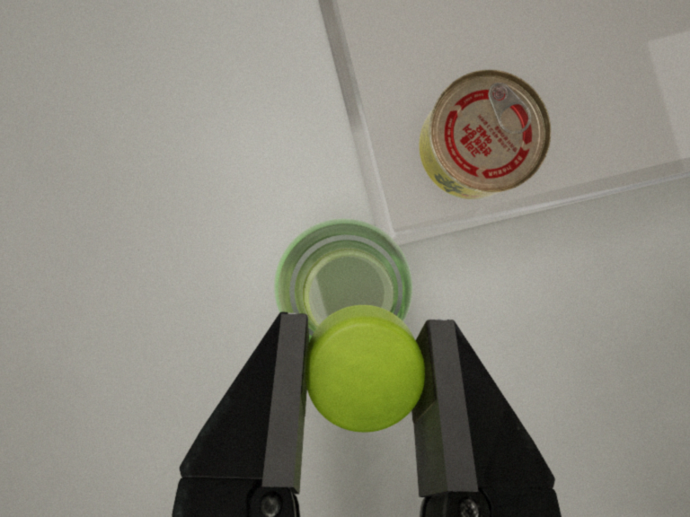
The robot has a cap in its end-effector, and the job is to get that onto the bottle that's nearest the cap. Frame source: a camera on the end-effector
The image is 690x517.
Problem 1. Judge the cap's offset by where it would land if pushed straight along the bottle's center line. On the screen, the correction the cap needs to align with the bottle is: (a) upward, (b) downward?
(a) upward
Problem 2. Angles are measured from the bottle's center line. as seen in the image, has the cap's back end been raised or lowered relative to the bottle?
it's been lowered.
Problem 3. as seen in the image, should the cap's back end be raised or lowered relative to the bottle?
it should be raised.
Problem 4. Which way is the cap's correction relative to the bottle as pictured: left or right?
Left
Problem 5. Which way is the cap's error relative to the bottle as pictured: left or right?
Right
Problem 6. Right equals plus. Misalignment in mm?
2 mm
